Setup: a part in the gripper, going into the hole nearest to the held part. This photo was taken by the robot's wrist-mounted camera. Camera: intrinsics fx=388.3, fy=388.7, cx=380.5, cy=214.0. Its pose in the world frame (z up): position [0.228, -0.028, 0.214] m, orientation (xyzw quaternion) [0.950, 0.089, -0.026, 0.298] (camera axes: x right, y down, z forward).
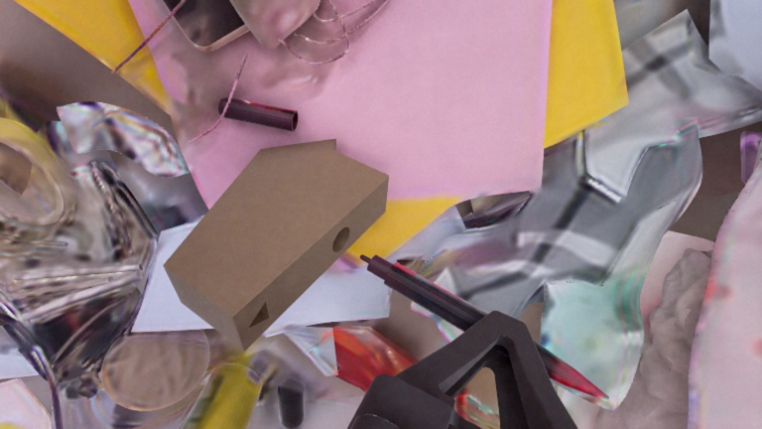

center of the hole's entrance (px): [341, 239]
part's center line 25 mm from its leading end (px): [403, 280]
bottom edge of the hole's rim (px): [334, 252]
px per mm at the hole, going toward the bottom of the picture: 2.1
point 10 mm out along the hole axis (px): [358, 248]
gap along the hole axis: 10 mm
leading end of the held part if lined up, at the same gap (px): [358, 249]
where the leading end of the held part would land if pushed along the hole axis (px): [343, 246]
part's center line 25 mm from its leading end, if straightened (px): [404, 280]
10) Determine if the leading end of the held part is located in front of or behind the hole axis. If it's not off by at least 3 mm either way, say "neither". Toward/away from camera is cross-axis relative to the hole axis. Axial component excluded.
behind
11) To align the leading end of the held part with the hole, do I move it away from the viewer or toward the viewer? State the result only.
toward
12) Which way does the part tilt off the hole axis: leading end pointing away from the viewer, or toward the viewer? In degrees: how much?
0°
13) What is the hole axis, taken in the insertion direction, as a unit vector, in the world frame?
[-0.89, 0.00, -0.45]
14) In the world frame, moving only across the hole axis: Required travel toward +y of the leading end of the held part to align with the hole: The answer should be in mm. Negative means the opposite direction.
6
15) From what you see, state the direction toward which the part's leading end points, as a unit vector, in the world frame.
[-0.89, 0.01, -0.45]
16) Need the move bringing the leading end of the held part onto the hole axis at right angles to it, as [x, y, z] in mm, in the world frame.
[-1.1, 5.8, 2.2]
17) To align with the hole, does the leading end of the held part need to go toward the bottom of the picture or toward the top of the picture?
up
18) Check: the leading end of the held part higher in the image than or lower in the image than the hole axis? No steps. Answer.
lower
